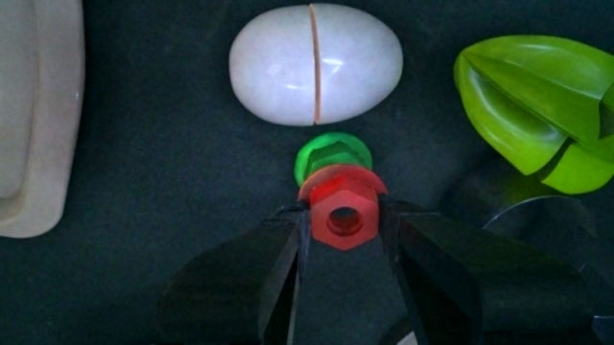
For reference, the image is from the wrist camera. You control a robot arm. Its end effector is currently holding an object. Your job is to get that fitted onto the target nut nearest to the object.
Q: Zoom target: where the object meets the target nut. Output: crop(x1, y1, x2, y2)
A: crop(250, 120, 410, 280)
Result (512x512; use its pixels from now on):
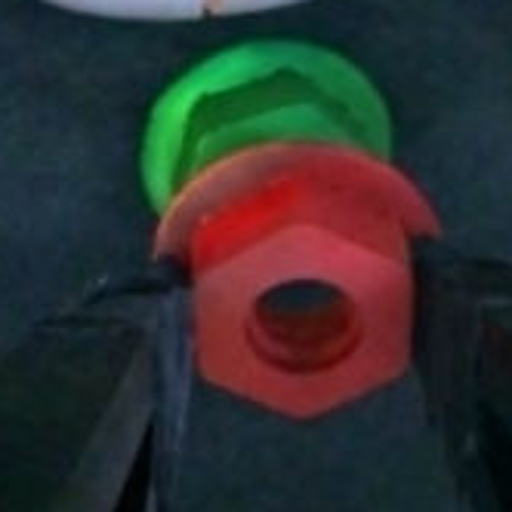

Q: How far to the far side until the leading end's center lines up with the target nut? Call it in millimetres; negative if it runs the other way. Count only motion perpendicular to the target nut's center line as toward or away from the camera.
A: -2

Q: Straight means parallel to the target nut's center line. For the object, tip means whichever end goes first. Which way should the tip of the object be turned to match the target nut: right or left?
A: Left

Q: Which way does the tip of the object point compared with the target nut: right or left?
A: Right

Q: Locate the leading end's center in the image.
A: (296, 261)

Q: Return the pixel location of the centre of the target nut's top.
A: (280, 199)

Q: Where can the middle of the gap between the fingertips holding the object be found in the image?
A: (296, 278)

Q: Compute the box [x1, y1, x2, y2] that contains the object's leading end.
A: [152, 135, 442, 374]

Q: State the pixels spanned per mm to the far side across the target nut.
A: 6.7

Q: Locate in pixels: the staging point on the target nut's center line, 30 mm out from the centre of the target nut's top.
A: (325, 336)

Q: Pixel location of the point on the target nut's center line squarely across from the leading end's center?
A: (296, 248)

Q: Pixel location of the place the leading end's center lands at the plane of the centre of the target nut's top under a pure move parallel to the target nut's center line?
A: (280, 211)
